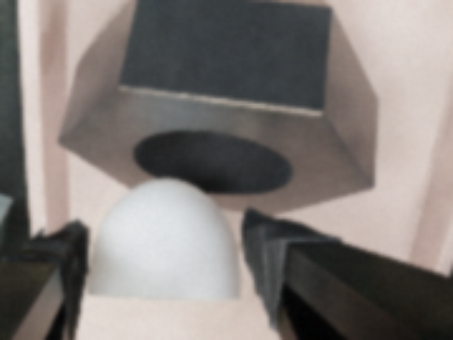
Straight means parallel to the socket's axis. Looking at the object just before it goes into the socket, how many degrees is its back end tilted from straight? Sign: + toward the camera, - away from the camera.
-9°

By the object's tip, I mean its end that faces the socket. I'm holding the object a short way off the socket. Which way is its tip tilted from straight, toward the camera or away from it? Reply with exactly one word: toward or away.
toward

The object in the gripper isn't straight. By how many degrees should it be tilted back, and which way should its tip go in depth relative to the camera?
9°, tip away from the camera

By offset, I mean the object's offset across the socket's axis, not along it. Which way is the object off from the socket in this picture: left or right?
left

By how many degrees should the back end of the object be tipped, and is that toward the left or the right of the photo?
8°, toward the left.

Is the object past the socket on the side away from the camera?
Yes
